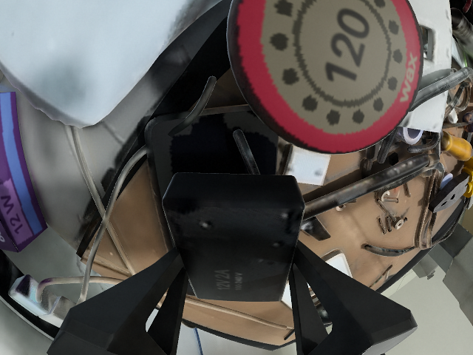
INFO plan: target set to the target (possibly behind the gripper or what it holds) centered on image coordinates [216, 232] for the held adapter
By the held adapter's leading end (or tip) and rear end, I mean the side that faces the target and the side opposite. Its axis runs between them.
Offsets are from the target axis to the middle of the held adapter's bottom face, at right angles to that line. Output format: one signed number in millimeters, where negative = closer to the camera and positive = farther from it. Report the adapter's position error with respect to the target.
-9.9
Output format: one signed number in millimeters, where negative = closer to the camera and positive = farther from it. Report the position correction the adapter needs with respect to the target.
9.9
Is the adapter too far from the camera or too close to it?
Too close to the camera, by 9.9 mm.
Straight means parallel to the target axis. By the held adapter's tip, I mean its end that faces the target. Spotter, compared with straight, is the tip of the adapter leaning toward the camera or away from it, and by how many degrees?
Toward the camera, 10°
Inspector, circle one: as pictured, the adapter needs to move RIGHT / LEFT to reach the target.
Left
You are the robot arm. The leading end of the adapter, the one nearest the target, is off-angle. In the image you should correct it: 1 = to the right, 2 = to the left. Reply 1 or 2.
2
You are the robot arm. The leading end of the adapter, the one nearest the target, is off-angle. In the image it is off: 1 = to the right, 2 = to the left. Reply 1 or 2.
1
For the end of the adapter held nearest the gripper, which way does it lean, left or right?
left
